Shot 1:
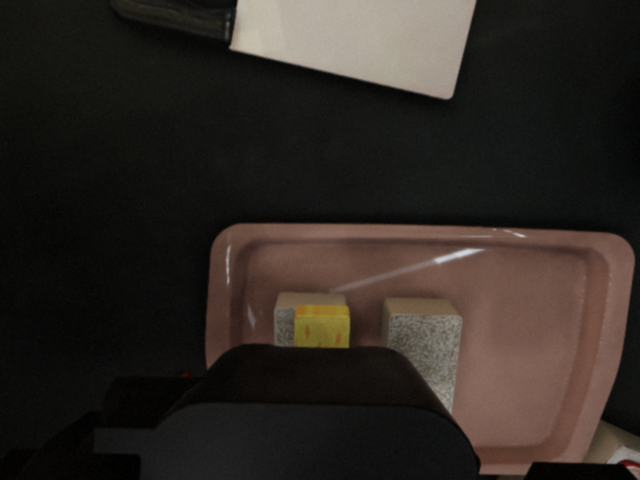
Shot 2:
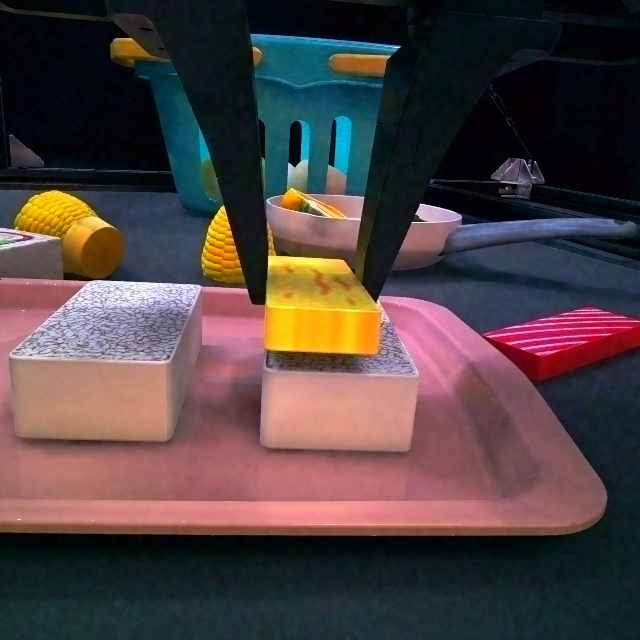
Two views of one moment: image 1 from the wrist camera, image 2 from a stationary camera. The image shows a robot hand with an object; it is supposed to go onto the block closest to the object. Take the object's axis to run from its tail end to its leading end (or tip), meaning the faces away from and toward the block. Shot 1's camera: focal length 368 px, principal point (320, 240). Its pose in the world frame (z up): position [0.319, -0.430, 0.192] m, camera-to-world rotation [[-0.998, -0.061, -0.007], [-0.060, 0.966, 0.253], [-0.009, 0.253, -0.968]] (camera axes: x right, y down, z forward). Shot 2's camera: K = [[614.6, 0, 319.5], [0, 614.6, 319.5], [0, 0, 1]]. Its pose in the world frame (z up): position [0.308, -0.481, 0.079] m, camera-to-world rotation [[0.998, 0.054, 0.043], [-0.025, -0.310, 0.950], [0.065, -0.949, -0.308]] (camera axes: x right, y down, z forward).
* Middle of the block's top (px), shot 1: (309, 370)
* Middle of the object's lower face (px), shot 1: (321, 370)
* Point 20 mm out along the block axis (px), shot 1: (307, 395)
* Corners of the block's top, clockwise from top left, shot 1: (272, 307), (348, 309), (342, 427), (273, 425)
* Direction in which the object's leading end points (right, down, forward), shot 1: [0.02, -0.32, 0.95]
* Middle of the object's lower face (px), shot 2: (311, 314)
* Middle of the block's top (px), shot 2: (332, 323)
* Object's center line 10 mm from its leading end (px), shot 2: (313, 279)
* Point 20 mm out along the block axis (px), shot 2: (337, 254)
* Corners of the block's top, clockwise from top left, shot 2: (268, 288), (379, 293), (423, 375), (261, 368)
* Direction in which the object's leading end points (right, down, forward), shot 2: [-0.07, 0.97, 0.24]
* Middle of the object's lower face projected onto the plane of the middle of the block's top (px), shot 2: (310, 325)
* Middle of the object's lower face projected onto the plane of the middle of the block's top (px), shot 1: (321, 366)
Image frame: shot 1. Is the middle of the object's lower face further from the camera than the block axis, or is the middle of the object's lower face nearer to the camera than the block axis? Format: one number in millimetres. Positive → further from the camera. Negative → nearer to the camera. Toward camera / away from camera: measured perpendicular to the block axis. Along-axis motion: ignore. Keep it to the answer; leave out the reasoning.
-2
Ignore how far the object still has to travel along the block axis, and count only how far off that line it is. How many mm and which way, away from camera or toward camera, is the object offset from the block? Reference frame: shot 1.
2 mm toward the camera.
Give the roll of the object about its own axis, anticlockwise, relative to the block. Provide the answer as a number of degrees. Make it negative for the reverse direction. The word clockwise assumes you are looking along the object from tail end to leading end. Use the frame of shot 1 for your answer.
+1
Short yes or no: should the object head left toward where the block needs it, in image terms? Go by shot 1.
Yes
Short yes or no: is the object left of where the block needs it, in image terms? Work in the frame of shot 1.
No
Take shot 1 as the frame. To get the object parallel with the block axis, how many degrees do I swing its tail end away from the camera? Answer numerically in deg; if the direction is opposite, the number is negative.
-4
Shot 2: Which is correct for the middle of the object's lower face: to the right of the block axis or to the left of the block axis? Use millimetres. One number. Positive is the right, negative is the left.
-6
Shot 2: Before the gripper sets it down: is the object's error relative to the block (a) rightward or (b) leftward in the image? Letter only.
b
